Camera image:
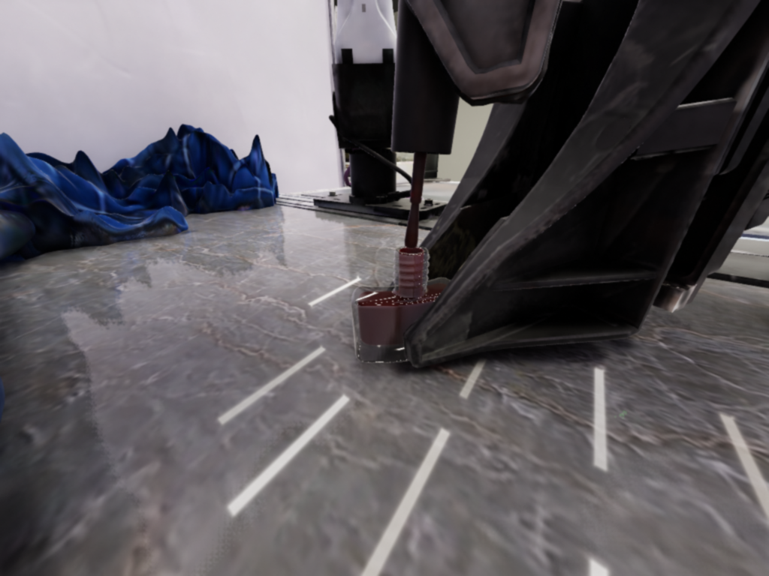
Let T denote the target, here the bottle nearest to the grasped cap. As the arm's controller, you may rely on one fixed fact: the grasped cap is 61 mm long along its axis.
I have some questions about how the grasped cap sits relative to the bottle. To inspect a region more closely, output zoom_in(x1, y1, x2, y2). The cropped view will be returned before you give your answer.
zoom_in(340, 130, 490, 280)
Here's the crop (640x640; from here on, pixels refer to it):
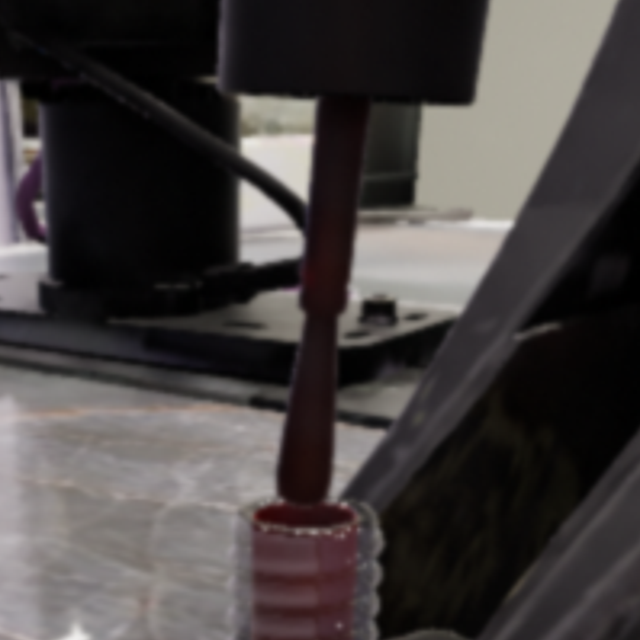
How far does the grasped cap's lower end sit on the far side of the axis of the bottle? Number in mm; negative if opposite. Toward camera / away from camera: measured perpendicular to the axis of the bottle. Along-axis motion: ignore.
-4.6
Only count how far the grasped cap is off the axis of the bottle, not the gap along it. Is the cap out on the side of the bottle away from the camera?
No
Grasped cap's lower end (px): (301, 501)
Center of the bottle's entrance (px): (305, 514)
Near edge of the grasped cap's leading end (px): (300, 510)
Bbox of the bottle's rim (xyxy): [257, 499, 354, 531]
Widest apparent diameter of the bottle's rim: 97 px
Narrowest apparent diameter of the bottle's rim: 32 px
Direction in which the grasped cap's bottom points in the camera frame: [-0.05, 0.88, 0.47]
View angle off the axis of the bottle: 71.2°
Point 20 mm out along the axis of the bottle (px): (316, 227)
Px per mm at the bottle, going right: 13.4
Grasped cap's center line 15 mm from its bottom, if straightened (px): (309, 275)
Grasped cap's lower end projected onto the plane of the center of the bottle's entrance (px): (300, 535)
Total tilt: 3.5°
